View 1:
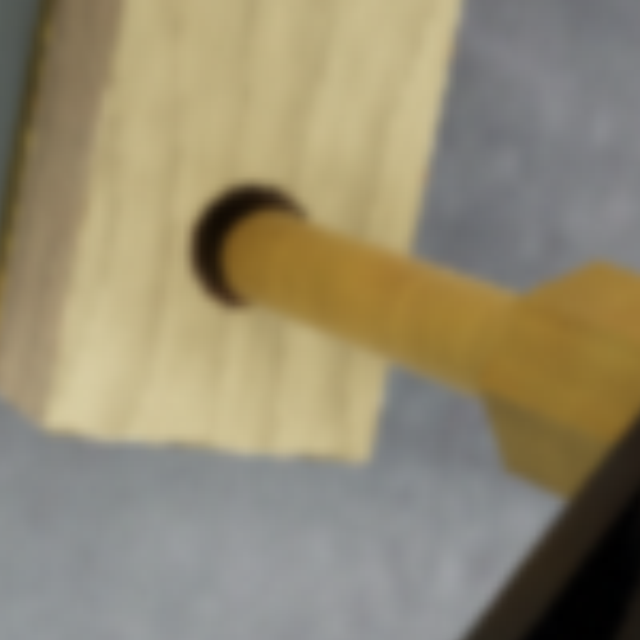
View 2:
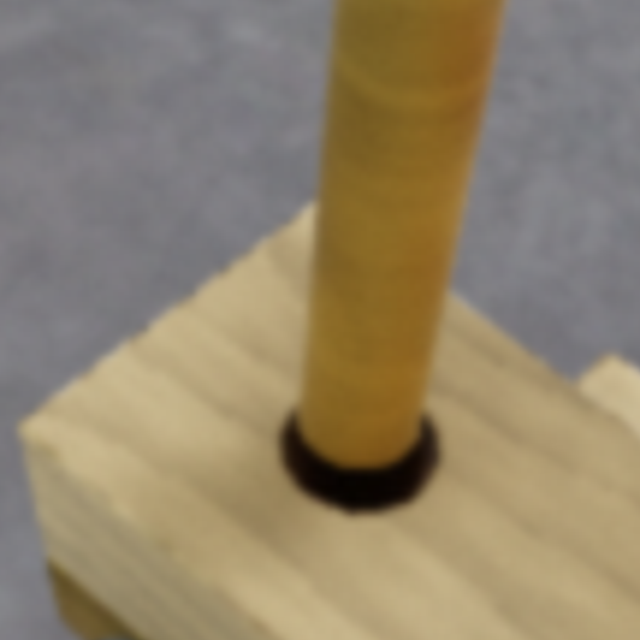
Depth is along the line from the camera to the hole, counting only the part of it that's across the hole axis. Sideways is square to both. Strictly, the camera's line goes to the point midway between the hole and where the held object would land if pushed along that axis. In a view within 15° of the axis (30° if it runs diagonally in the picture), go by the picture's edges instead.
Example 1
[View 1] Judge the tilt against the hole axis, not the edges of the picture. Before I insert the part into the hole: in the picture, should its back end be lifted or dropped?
Dropped
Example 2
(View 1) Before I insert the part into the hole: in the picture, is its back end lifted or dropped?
Lifted
